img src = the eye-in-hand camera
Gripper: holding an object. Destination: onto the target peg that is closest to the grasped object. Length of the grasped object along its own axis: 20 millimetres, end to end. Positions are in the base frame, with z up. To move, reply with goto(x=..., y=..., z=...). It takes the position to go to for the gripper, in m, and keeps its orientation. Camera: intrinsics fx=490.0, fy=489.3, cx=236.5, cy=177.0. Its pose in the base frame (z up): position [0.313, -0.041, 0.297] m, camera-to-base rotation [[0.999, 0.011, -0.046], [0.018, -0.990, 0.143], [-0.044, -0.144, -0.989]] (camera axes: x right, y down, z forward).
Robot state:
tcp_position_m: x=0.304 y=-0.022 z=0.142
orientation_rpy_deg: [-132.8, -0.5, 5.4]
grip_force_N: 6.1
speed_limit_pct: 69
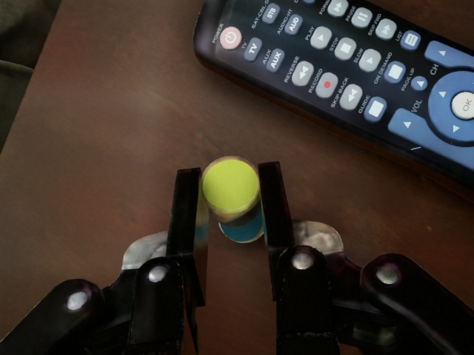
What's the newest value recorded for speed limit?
69%
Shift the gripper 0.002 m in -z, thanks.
goto(x=0.304, y=-0.022, z=0.140)
